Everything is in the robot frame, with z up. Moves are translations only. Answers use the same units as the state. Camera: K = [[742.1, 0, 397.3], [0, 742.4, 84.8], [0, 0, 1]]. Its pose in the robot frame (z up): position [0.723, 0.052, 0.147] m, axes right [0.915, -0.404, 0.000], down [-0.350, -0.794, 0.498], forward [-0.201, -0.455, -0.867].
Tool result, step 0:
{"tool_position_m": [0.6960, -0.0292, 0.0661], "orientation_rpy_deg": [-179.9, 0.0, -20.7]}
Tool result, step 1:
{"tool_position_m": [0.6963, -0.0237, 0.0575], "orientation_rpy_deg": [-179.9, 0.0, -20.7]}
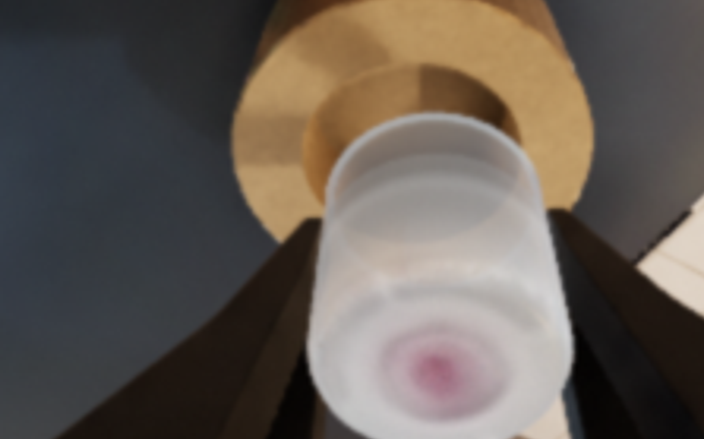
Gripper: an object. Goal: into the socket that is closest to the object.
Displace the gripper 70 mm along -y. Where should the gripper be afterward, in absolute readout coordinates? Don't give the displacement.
[0.6963, -0.0937, 0.0575]

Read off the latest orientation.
[-179.9, 0.0, -20.7]
